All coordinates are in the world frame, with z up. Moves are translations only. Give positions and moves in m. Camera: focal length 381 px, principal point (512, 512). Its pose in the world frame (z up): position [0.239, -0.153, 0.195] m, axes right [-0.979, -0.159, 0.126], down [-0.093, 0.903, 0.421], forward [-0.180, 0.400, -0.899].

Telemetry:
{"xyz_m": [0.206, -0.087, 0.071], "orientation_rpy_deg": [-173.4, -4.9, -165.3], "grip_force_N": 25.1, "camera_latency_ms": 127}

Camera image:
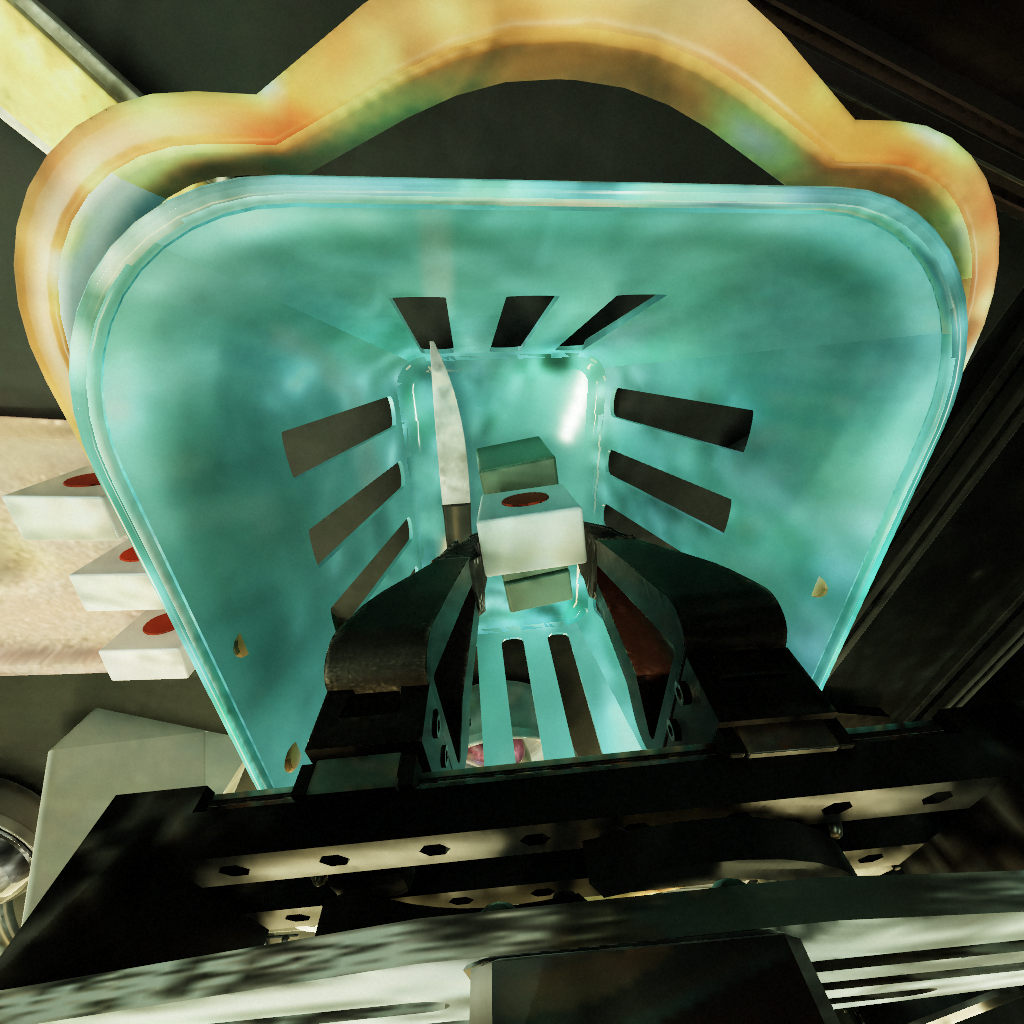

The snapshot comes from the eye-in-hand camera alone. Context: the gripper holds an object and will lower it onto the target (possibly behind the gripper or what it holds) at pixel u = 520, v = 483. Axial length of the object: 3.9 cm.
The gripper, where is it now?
[0.206, -0.087, 0.071]
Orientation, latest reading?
[-173.4, -4.9, -165.3]
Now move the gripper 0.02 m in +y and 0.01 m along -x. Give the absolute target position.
[0.196, -0.067, 0.071]
